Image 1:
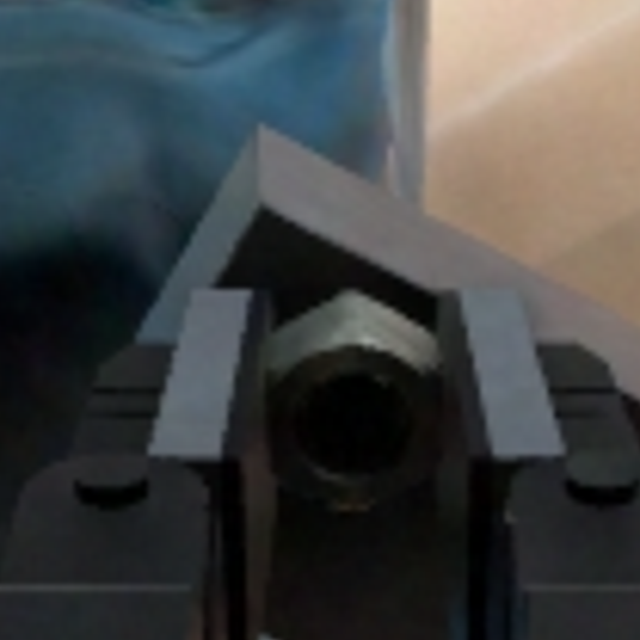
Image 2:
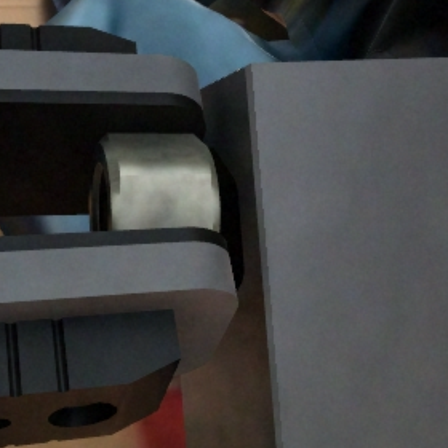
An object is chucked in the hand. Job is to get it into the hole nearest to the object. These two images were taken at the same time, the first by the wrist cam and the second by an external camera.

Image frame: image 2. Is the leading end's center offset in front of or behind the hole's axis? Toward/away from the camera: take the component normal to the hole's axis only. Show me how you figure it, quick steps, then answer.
Image 2: leading end at [201, 209], hole at [217, 229]
Image 1: leading end at [351, 377], hole at [345, 420]
Let g be the gap along the axis, d the offset away from image 2's camera, and s the offset downward in image 2
s ≈ -2.4 mm
In image 2 it looks 1.5 mm out along the axis: 0.96 g + 0.28 d = 1.5
In image 1 it looks -3.7 mm out along the axis: 0.41 g + 0.73 d + 0.54 s = -3.7
Solving: g = 3.0 mm, d = -5.0 mm
Final answer: in front
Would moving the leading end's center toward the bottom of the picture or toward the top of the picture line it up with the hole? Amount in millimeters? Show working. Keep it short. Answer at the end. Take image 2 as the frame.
Leading end at [201, 209], hole at [217, 229]
Gap along the axis ≈ 3.1 mm
Pushed straight in, it lands at [228, 207]
Its miss has a component of 21.3 px toward the top of the picture
Scale that way ≈ 8.92 px/mm
Offset = 21.3 / 8.92 = 2.4 mm
Final answer: 2.4 mm down
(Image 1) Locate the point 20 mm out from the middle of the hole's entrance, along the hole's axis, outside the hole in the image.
[359, 520]
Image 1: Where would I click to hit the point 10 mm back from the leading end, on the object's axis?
[352, 421]
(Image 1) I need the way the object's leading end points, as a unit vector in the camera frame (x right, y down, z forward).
[-0.03, -0.26, 0.96]
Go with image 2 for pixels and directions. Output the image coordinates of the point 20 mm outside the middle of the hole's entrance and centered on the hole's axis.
[38, 246]
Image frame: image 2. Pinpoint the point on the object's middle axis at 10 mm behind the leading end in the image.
[109, 212]
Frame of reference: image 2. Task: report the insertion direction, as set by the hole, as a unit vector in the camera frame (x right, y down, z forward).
[0.93, -0.07, 0.35]
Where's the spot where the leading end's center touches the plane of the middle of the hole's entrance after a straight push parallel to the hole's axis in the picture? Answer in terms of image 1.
[349, 364]
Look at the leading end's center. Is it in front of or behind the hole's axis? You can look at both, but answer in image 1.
in front
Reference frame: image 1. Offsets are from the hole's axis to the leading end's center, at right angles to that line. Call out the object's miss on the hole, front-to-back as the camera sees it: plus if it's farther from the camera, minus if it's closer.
-5.5 mm
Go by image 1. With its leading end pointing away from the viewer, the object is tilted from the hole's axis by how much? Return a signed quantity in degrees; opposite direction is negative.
1
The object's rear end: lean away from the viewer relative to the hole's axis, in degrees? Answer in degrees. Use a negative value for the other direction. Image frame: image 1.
-1
